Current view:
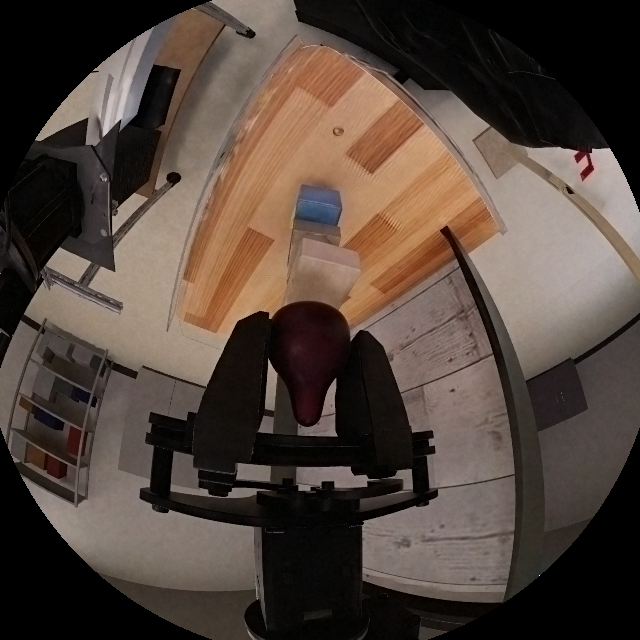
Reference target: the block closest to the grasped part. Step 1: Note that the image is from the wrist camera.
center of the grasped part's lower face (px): (308, 317)
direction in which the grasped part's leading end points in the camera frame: [-0.01, -0.83, 0.56]
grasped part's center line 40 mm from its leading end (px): (307, 416)
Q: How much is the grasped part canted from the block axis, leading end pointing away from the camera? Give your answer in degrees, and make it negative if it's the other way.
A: -1
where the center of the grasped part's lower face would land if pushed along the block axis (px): (310, 283)
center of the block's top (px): (312, 307)
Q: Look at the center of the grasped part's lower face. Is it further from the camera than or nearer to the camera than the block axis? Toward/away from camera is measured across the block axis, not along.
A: nearer
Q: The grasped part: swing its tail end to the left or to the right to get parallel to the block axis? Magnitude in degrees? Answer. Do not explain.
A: left, 1°
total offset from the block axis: 18 mm
